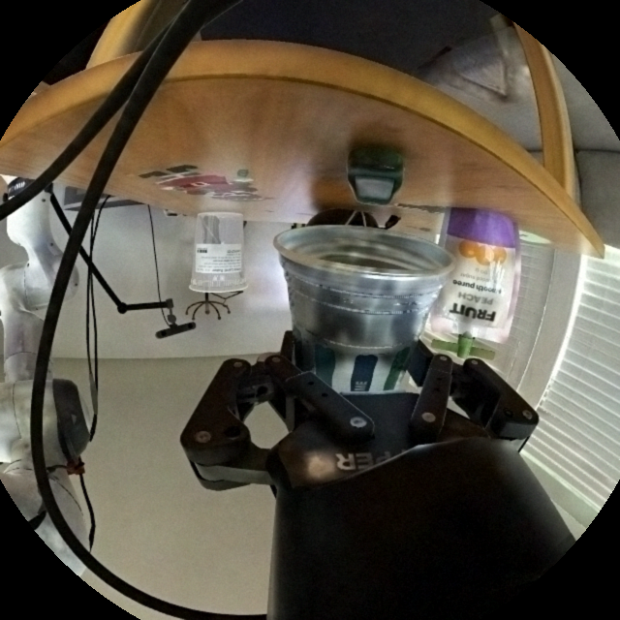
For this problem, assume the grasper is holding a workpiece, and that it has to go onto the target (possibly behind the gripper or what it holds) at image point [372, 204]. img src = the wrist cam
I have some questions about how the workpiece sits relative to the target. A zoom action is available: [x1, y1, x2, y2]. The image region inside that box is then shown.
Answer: [230, 110, 480, 360]
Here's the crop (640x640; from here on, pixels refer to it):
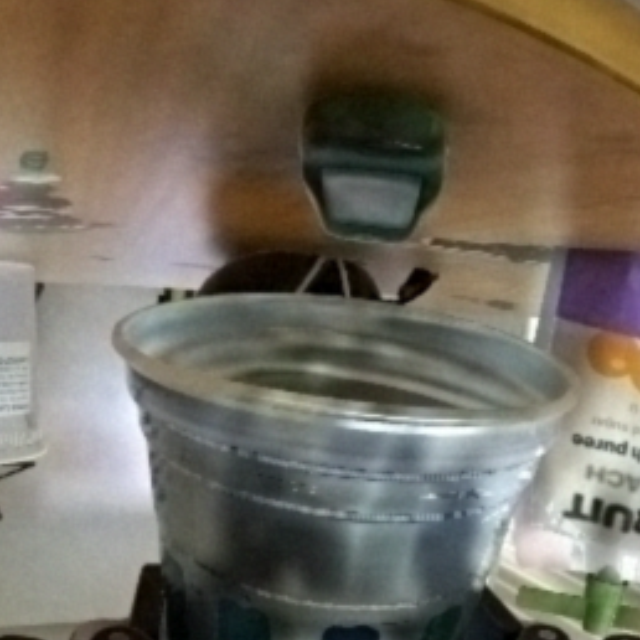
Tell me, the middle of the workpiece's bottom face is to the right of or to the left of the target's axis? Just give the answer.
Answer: left
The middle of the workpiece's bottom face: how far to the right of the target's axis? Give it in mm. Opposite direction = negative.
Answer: -1.9
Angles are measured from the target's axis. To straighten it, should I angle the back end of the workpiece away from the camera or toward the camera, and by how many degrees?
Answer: Toward the camera, 13 degrees
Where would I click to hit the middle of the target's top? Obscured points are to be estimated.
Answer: (366,239)
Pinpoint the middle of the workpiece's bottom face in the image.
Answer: (349,330)
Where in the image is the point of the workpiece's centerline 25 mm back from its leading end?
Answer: (337,441)
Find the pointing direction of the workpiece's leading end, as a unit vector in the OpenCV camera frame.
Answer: [0.03, -0.87, -0.49]
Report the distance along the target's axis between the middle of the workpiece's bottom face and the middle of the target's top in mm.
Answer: 19.3 mm
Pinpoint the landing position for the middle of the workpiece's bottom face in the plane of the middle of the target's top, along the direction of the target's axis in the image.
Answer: (357,238)
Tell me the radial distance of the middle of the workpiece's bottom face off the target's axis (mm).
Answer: 1.9
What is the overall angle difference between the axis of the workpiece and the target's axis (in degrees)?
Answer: 13
